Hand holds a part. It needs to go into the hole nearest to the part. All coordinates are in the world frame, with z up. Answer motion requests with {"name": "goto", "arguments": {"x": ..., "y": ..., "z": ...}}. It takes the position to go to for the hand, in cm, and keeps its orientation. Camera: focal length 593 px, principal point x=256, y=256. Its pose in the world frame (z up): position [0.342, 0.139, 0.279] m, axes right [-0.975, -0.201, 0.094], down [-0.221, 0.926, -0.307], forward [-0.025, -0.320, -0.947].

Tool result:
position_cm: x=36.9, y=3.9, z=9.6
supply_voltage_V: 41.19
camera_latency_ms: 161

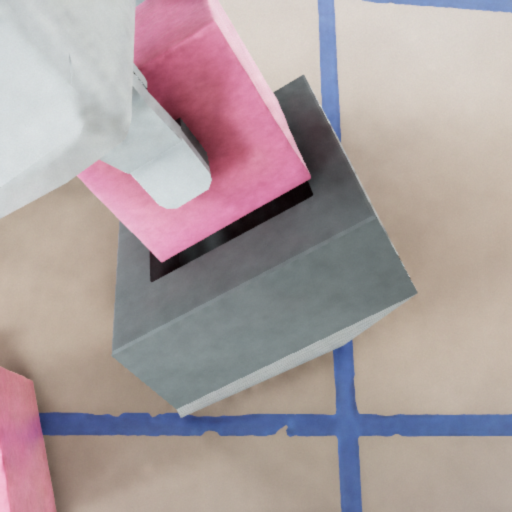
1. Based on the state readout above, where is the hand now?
x=36.9, y=3.9, z=9.6

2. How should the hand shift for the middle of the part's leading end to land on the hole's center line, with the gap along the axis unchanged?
{"name": "goto", "arguments": {"x": 37.1, "y": 4.3, "z": 9.6}}
